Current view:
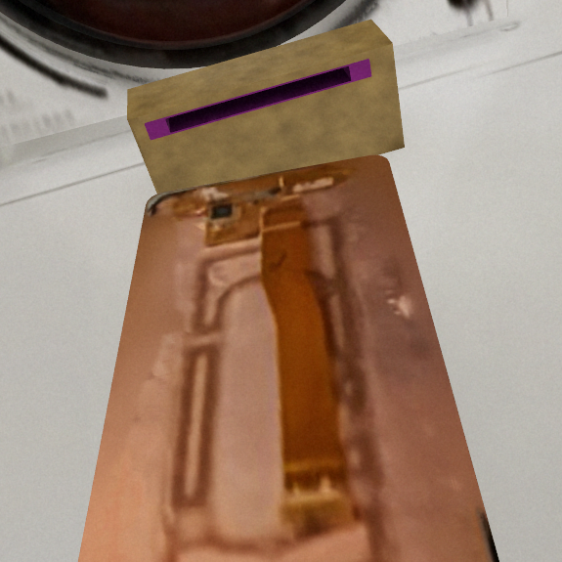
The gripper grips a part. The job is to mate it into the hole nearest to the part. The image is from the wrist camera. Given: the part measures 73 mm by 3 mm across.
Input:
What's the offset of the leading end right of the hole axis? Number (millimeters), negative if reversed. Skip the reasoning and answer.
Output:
-6.5
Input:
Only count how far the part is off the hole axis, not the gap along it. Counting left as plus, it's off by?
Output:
6.5 mm
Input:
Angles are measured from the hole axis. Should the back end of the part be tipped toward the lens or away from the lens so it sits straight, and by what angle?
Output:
Toward the lens, 2°
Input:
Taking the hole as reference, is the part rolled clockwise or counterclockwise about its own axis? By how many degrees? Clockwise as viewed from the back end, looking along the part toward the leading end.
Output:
clockwise, 1°
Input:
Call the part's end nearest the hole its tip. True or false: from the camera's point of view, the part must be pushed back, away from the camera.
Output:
True
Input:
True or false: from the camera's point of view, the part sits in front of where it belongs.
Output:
True
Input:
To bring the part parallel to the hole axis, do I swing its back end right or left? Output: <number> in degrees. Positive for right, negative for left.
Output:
9
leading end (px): (265, 177)
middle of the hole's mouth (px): (258, 99)
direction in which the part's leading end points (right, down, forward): [-0.03, -0.66, 0.75]
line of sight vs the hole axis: 25°
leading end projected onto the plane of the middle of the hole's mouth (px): (233, 77)
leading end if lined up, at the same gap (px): (296, 202)
